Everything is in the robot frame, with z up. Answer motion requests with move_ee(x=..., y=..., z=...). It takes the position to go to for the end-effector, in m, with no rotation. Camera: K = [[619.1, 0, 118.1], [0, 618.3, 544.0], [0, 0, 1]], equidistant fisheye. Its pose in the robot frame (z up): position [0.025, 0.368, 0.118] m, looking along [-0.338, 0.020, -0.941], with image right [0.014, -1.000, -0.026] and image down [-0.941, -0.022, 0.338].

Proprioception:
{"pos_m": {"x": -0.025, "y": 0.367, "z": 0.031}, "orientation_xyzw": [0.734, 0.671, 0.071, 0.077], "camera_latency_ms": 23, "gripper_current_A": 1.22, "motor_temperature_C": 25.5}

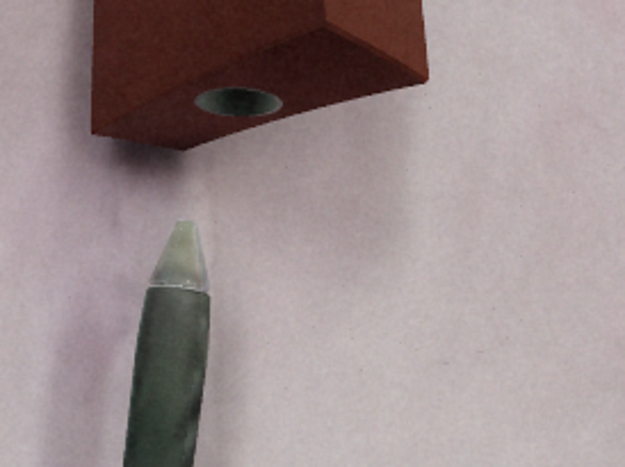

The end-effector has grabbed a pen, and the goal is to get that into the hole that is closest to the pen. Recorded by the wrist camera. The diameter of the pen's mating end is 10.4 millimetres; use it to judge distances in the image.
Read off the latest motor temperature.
25.5 C
